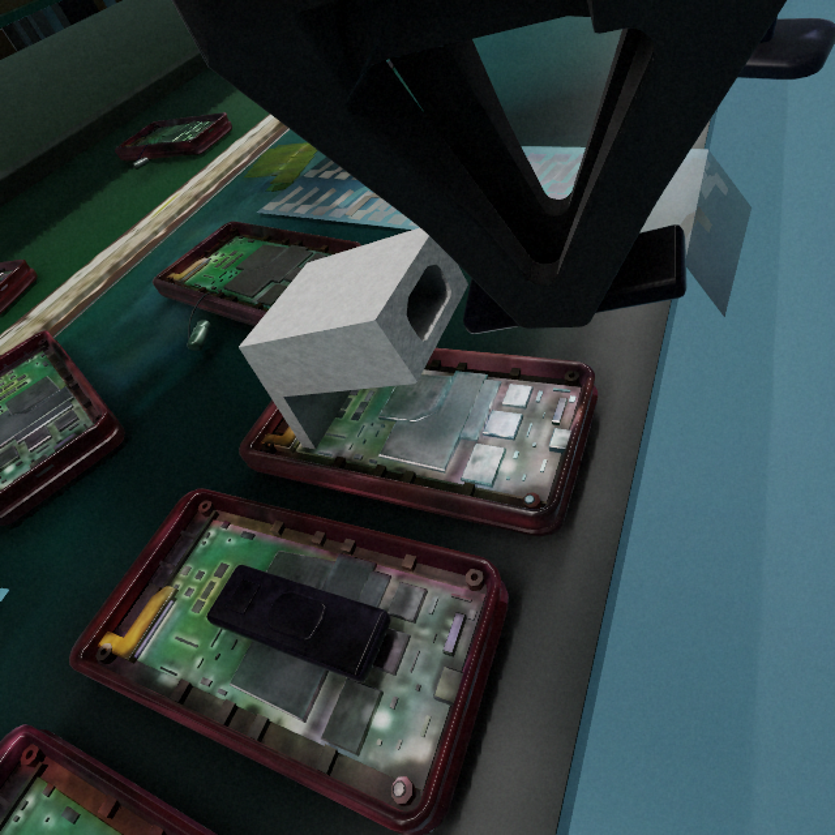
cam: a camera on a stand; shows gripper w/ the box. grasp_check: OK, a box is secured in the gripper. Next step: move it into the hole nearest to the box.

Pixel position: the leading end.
x=469, y=303
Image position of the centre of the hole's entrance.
x=428, y=299
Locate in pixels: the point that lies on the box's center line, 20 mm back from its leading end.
x=552, y=286
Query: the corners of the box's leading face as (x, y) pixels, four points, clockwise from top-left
x=470, y=270, x=479, y=285, x=469, y=337, x=459, y=323
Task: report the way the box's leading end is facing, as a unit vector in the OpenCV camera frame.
[-0.85, 0.08, 0.52]
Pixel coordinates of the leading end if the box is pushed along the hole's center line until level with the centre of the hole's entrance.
x=428, y=311
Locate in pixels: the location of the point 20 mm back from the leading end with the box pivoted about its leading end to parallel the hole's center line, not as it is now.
x=549, y=288
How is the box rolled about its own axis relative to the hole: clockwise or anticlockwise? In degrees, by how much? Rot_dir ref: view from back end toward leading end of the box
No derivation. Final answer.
12 degrees anticlockwise
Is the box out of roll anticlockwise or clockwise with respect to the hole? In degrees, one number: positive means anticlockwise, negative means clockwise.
12
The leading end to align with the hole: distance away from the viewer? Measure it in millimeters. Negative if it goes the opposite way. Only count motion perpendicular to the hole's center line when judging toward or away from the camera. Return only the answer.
1.0
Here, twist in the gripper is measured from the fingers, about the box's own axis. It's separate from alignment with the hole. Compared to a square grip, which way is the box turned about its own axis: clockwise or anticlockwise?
Anticlockwise
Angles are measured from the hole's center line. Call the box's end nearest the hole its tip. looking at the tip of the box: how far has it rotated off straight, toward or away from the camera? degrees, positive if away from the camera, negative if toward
-6°
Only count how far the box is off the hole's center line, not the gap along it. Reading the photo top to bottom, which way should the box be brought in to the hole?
Toward the top
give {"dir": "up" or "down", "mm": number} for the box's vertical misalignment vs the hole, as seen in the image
{"dir": "down", "mm": 2.9}
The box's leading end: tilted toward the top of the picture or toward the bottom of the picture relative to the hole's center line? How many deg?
1 degree down
